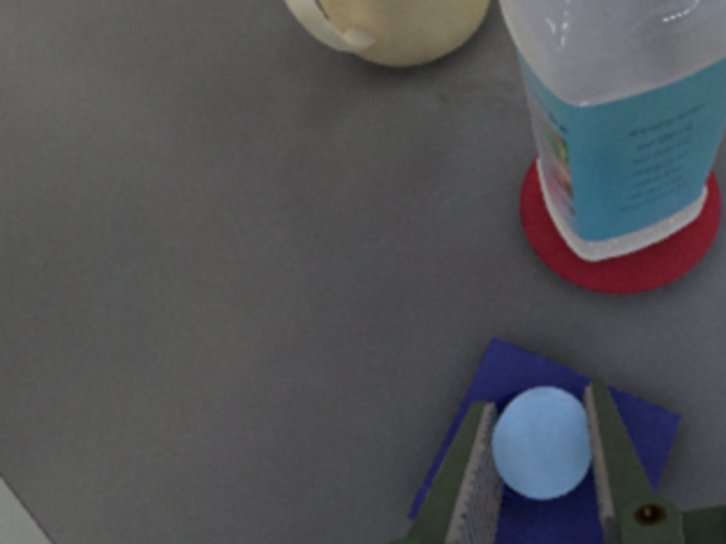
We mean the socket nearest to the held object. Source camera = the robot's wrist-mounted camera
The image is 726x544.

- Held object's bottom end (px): [545, 434]

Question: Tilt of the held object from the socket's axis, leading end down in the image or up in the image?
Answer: Up

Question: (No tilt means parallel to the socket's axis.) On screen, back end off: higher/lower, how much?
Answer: Lower, 15°
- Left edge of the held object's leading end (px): [499, 434]
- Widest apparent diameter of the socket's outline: 112 px
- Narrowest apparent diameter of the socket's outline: 104 px
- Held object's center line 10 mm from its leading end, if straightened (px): [542, 432]
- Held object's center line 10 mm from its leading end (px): [543, 440]
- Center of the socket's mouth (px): [529, 442]

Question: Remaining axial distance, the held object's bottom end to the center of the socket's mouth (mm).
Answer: Unclear when looking along the axis: roughly 3 to 23 mm. A side view would settle it.

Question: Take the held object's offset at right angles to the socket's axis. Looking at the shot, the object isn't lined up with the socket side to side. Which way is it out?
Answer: Right

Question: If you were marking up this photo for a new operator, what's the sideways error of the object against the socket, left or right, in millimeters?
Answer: Right, 6.4 mm
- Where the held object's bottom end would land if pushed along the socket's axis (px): [547, 435]
